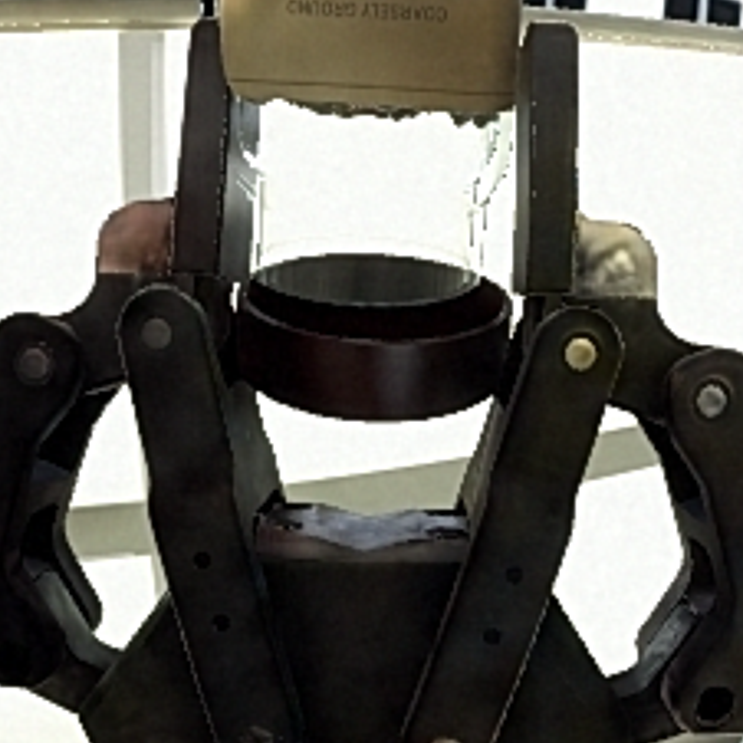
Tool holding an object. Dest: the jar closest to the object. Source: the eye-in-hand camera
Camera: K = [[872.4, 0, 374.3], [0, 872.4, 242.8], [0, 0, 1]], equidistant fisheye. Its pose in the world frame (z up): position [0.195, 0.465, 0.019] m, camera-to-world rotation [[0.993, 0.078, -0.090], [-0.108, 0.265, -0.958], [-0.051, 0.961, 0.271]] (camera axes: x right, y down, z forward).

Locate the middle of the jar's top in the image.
(363, 266)
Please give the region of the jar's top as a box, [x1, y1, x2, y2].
[246, 234, 480, 306]
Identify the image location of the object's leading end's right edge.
(512, 298)
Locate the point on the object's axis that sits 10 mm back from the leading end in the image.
(372, 349)
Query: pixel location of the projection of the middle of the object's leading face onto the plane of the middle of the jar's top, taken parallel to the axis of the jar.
(375, 277)
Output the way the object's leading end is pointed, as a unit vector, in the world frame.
[0.00, 0.00, -1.00]
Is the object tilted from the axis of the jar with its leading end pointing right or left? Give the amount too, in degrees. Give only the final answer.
0.1° left
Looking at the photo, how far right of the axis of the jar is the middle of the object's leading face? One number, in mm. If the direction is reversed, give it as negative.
2.1
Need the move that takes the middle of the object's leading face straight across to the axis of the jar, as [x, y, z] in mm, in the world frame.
[-2.6, -5.2, 0.0]
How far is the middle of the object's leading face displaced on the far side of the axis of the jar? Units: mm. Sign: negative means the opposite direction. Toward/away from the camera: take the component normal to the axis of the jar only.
-5.4
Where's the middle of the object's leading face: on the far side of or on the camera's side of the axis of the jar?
camera's side
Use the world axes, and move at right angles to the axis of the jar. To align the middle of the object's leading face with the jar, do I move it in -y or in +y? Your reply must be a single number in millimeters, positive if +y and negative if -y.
-5.2
